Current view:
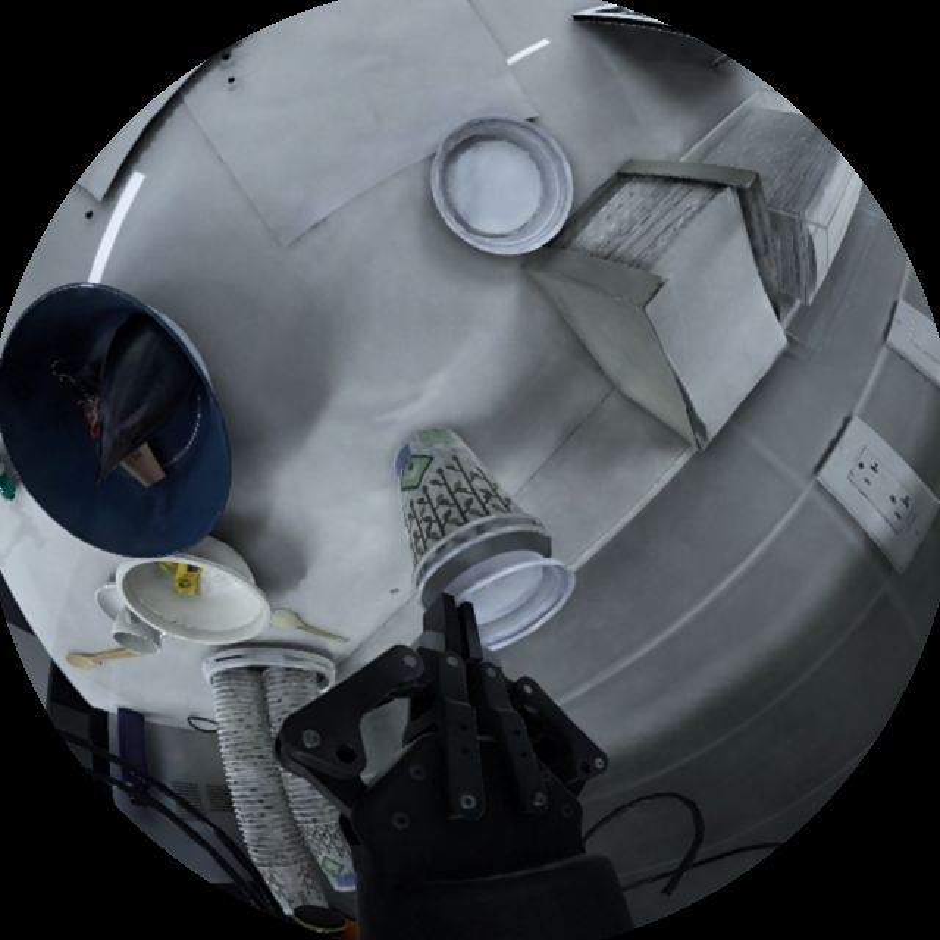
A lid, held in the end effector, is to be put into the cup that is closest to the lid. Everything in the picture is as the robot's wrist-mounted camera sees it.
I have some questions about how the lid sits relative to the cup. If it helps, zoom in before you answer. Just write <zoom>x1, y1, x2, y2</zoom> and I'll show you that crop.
<zoom>370, 460, 620, 710</zoom>
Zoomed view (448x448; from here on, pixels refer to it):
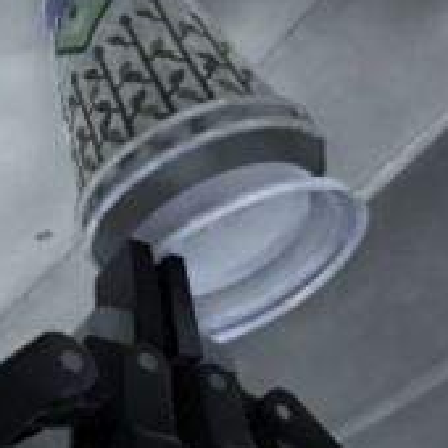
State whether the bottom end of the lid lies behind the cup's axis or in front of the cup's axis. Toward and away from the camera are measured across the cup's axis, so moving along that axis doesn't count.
Behind
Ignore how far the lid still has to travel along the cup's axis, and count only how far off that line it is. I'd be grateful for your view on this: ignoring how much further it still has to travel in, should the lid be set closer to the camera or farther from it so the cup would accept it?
closer
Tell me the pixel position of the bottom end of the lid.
[220, 236]
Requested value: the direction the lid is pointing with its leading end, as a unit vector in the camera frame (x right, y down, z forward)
[-0.38, -0.56, 0.73]
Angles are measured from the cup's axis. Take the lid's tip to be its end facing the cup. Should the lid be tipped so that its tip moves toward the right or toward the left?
Its tip should move toward the right.
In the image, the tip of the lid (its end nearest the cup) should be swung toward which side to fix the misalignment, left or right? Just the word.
right
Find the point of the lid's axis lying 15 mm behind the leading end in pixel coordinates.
[239, 271]
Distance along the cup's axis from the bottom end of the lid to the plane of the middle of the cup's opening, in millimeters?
5 mm
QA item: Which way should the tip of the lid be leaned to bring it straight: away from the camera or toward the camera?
The tip should be leaned 3.6° toward the camera.
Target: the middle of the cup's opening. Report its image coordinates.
[213, 214]
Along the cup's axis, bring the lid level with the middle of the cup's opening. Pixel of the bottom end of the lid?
[213, 223]
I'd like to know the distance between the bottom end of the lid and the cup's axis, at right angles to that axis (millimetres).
7
